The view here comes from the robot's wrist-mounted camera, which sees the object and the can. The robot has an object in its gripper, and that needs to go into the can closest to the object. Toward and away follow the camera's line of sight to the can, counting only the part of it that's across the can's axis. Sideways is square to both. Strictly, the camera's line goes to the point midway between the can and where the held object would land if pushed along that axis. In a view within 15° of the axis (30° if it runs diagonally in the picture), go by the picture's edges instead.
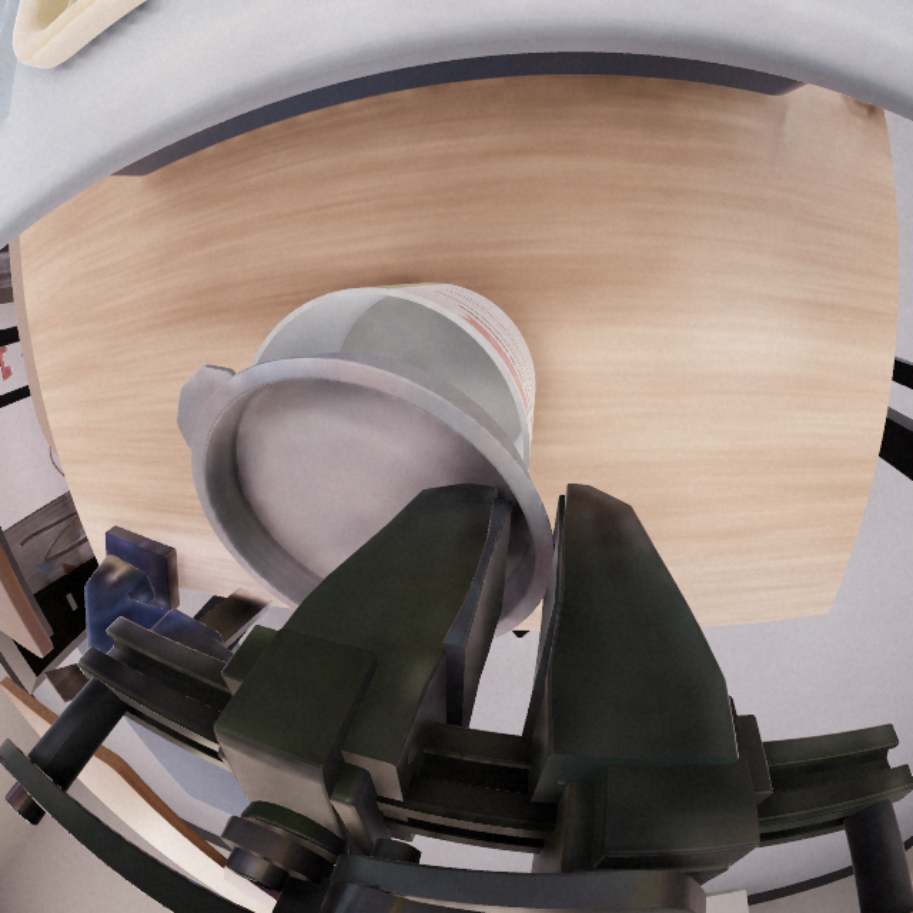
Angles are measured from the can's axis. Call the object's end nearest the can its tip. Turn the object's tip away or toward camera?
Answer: away
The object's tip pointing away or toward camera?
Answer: toward
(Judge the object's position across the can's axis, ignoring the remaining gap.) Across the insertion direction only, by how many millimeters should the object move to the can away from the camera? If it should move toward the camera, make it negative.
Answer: -2.5 mm
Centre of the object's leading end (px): (374, 502)
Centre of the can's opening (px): (370, 447)
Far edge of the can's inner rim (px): (301, 535)
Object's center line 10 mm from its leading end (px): (354, 540)
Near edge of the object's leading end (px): (475, 398)
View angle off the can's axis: 30°
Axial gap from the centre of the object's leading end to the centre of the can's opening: 10.3 mm
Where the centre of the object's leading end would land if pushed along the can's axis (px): (391, 479)
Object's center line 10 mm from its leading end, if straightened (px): (354, 530)
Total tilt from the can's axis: 13°
